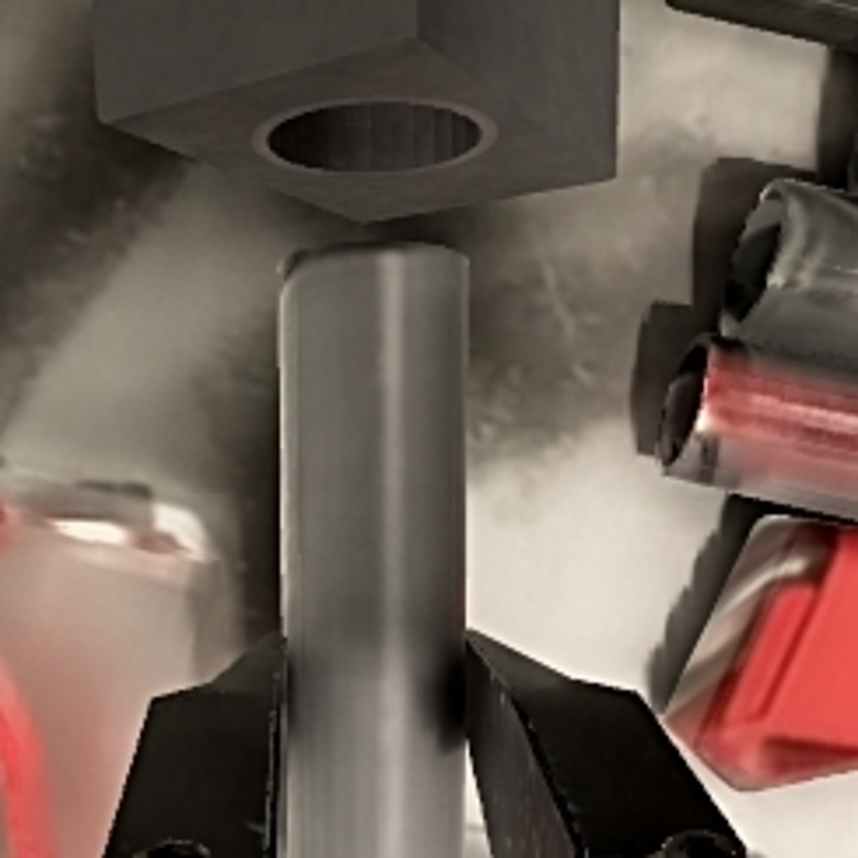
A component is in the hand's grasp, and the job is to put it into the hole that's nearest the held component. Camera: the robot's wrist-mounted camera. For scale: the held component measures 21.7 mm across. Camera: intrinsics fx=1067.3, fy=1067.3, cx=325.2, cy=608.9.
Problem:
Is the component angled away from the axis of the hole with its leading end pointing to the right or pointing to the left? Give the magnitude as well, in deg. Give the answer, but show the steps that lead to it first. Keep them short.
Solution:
Leading end at (372, 264)
50 mm back along its center line: (374, 691)
If it were straight, that would be at (377, 689)
The difference has a component of 3.2 px to the left
At about 8.3 px/mm, that's 3.2 / 8.3 = 0.4 mm
Its back end leans asin(0.4 / 50) = 0° that way
Final answer: 0°

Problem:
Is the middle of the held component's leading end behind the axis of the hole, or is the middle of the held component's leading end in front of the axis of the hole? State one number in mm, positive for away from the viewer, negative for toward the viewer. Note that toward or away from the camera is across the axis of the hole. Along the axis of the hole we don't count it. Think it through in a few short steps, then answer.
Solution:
Leading end at (372, 264), hole at (373, 141)
Gap along the axis ≈ 15.7 mm
Pushed straight in, it lands at (371, 123)
Its miss has a component of 17.7 px toward the viewer
Scale that way ≈ 2.83 px/mm
Offset = 17.7 / 2.83 = 6.3 mm
Final answer: -6.3

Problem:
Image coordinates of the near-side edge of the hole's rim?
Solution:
(373, 102)

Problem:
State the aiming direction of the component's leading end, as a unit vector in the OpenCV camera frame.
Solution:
[-0.01, -1.00, -0.09]

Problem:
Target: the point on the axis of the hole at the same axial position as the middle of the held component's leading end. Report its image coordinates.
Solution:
(375, 275)

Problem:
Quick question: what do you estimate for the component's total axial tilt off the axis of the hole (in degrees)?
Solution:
2°
